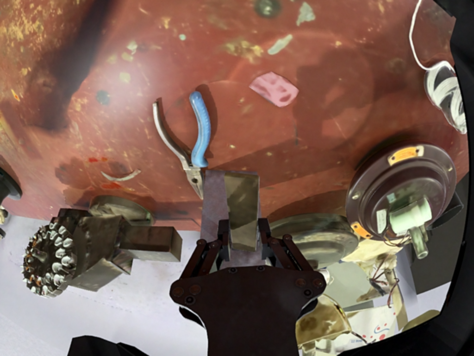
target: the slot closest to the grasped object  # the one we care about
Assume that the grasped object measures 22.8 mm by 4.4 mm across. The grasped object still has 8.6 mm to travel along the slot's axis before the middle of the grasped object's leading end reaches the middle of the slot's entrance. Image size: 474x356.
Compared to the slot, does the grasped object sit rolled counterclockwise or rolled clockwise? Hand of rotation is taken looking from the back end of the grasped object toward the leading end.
clockwise
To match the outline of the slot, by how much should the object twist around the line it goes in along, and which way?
Anticlockwise, 14°.
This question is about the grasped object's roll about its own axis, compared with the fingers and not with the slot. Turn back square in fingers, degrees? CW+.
-15°
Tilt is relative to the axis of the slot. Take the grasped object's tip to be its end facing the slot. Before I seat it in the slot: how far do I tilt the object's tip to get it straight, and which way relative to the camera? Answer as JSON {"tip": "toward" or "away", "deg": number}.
{"tip": "away", "deg": 8}
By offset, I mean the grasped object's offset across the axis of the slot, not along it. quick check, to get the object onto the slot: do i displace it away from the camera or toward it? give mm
away from the camera, 4.0 mm
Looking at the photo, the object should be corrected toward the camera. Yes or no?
No
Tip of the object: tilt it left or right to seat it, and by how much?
Left by 9°
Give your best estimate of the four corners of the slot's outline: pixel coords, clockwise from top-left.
(231, 245), (254, 245), (254, 250), (231, 250)
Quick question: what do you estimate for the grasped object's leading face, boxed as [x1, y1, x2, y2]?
[232, 245, 255, 252]
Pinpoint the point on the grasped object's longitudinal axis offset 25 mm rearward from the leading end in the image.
(243, 235)
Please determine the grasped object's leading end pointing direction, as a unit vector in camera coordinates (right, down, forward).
[0.04, 0.75, 0.66]
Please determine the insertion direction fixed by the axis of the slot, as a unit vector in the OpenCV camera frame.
[-0.07, 0.62, 0.78]
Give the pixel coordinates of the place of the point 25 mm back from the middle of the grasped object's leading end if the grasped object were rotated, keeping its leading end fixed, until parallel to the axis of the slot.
(247, 239)
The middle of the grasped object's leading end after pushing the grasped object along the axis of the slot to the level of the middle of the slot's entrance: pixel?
(243, 251)
